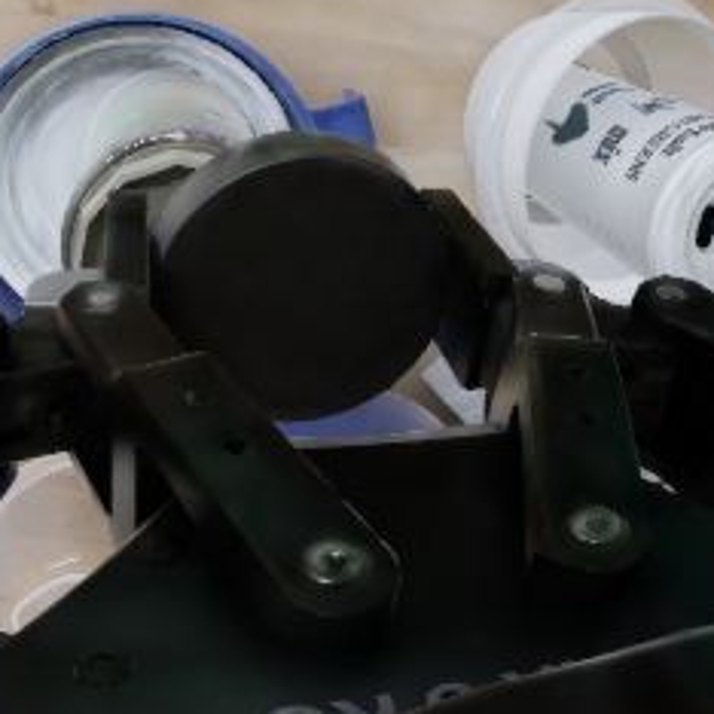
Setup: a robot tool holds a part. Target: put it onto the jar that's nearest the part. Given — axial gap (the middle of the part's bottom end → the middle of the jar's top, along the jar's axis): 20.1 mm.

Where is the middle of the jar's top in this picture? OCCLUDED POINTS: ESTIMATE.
[184, 266]
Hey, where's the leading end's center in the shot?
[293, 266]
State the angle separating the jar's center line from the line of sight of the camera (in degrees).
21°
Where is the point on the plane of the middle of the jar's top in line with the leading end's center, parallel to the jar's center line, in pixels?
[276, 229]
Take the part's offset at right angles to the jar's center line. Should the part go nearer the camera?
No
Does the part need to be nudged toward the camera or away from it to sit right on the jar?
Away from it
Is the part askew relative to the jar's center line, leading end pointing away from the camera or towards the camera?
towards
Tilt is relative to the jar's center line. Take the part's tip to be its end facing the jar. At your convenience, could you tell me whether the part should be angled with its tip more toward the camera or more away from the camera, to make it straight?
Away
